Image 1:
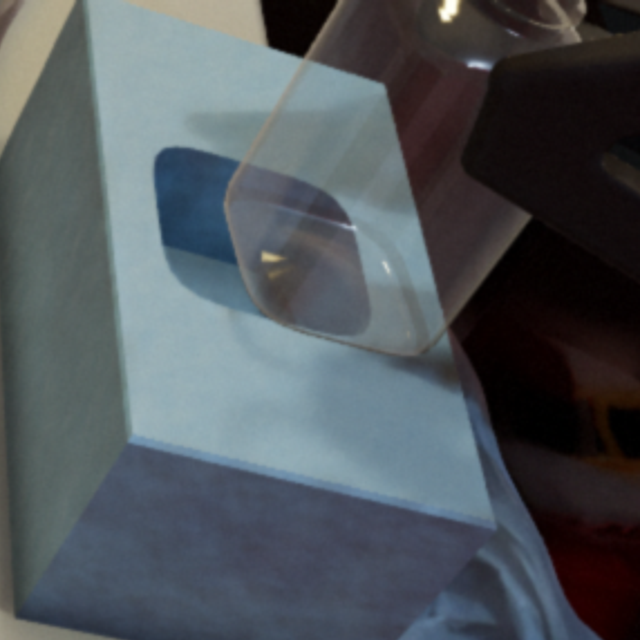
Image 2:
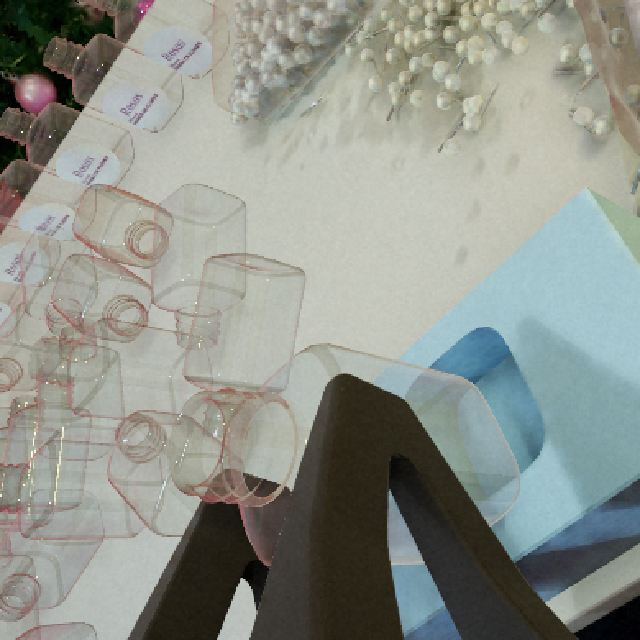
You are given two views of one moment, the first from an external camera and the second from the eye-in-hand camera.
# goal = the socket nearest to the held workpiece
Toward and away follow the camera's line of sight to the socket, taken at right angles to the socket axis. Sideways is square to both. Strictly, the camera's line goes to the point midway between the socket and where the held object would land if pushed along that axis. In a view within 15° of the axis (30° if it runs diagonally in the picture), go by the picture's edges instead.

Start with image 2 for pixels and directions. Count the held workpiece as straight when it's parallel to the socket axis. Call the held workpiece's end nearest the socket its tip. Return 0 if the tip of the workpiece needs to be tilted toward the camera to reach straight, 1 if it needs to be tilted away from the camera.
0
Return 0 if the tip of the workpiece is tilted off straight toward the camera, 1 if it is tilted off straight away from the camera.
1
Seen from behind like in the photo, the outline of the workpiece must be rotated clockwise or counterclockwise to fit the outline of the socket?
clockwise
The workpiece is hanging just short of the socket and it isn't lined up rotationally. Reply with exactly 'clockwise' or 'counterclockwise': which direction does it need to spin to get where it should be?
clockwise
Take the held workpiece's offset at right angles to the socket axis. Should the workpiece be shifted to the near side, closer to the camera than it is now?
Yes
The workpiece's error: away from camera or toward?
Away from the camera.
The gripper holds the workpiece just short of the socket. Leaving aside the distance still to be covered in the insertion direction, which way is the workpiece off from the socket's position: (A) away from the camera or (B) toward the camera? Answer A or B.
A
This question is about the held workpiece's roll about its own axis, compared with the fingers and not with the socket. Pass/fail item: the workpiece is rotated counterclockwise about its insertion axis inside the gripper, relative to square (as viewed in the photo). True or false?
True
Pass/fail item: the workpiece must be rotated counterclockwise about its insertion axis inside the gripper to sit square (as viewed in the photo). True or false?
False
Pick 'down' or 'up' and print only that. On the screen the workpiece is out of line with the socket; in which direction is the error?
down
